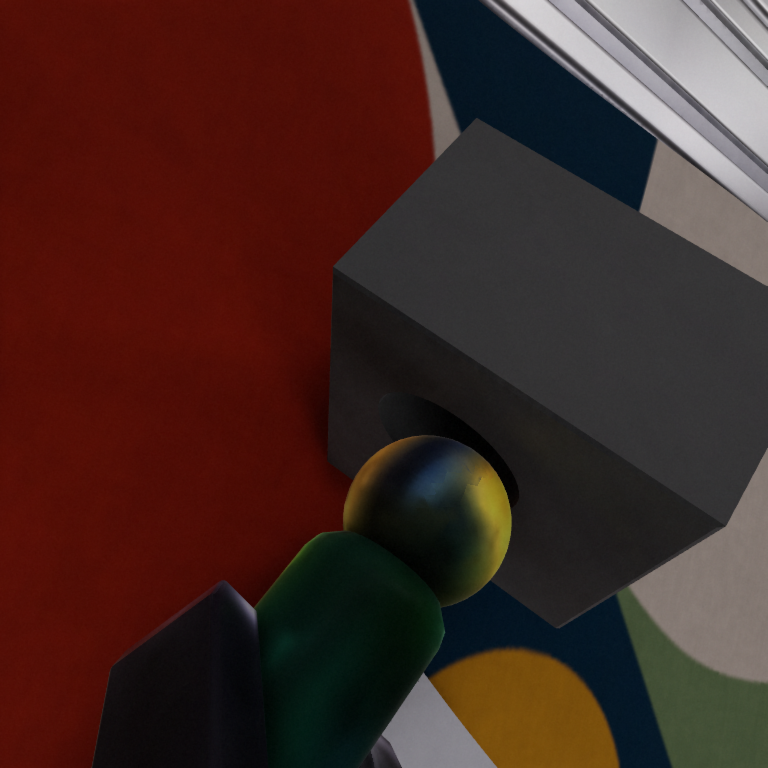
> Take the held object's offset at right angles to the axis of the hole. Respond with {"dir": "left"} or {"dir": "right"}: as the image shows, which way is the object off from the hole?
{"dir": "right"}
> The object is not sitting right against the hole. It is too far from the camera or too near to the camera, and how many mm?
Too near to the camera, by 18.5 mm.
